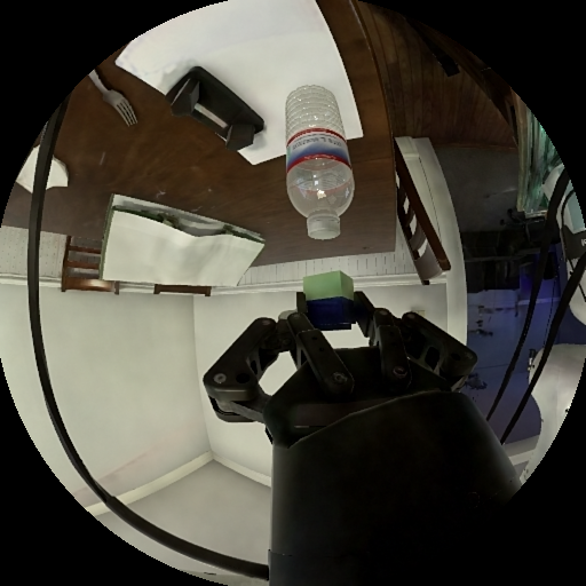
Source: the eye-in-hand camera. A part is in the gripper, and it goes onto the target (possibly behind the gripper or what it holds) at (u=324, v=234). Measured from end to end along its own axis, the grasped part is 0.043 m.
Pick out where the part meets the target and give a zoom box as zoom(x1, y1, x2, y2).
zoom(230, 170, 400, 340)
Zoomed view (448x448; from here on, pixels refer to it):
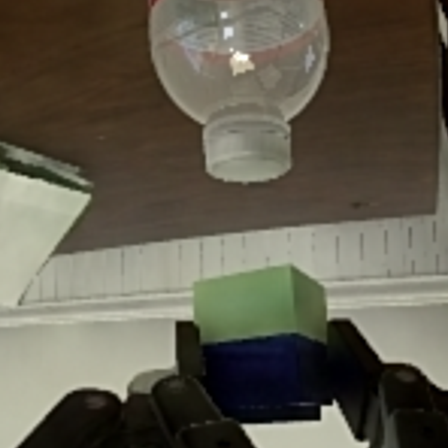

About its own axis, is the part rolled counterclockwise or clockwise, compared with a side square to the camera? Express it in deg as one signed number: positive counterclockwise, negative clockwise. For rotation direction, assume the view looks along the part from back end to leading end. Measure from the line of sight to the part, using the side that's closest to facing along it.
+23

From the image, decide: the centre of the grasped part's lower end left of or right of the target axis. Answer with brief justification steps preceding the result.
Leading end at (261,283), target at (249,170)
Gap along the axis ≈ 37.4 mm
Pushed straight on, it lands at (255,169)
Its miss has a component of 6.5 px right
Scale that way ≈ 3.08 px/mm
Offset = 6.5 / 3.08 = 2.1 mm
Final answer: right

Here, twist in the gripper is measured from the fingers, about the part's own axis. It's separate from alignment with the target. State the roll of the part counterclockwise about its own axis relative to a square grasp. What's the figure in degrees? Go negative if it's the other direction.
+33

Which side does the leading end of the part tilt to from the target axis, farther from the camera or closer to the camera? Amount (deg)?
farther, 7°

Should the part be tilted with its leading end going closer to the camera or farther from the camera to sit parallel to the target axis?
closer

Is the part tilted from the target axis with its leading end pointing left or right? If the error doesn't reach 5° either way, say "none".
none

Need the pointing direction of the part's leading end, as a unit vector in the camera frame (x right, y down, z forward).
[-0.03, -0.98, 0.19]
